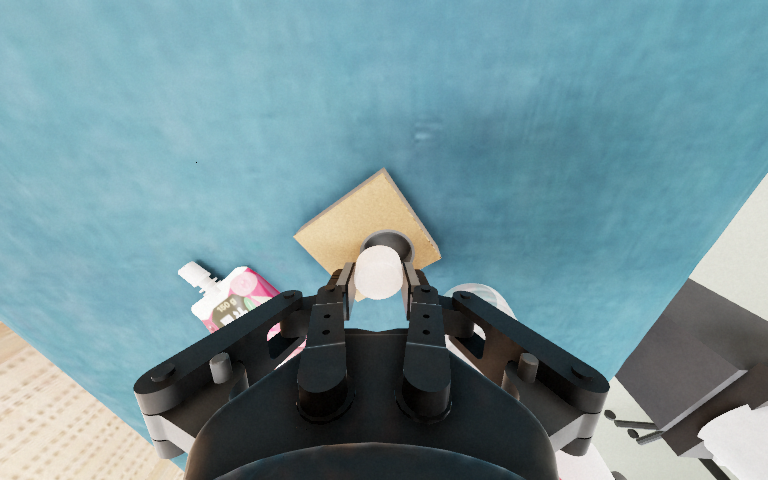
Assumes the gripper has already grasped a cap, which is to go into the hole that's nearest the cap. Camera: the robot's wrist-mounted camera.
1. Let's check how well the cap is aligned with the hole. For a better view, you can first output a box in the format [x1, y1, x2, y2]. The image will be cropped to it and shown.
[350, 200, 450, 300]
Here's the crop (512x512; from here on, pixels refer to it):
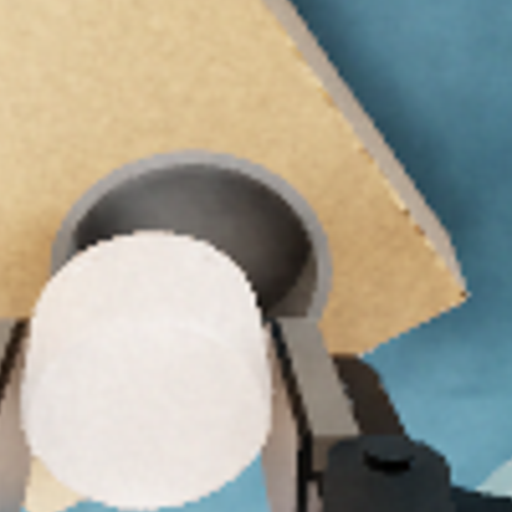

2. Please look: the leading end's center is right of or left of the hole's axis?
left

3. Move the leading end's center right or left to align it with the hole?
right

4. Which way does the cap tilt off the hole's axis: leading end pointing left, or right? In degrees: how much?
4° left

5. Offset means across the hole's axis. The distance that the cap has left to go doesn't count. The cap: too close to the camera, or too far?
Too far

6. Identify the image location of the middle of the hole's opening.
(190, 276)

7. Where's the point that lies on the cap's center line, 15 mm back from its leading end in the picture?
(146, 394)

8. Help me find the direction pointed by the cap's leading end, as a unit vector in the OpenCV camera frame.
[-0.02, -0.48, 0.87]

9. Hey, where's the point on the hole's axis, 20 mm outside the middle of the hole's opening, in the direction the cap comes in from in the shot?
(185, 356)

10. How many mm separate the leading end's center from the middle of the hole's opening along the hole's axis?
9.9 mm

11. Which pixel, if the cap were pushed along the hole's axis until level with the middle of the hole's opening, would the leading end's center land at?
(150, 289)

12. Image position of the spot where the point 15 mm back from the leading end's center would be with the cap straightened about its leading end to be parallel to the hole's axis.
(138, 393)

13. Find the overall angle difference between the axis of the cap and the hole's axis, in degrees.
4
